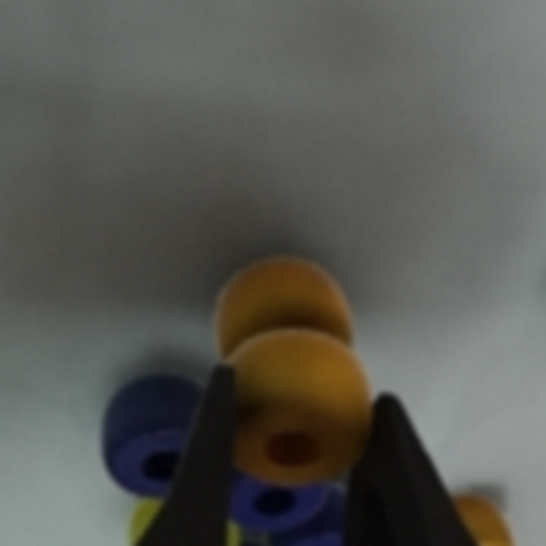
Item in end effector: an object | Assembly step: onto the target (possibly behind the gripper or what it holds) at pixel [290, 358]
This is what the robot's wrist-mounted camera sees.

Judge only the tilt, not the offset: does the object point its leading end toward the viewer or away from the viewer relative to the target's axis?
toward
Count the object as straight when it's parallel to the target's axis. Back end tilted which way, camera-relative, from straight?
Away from the camera.
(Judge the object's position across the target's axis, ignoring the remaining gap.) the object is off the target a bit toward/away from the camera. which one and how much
toward, 4.5 mm
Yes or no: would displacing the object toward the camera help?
No
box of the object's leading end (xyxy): [226, 324, 361, 412]
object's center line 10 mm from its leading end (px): (293, 412)
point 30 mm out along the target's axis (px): (317, 472)
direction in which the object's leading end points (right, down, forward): [0.01, -0.75, 0.66]
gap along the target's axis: 8.3 mm
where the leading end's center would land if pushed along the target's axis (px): (287, 342)
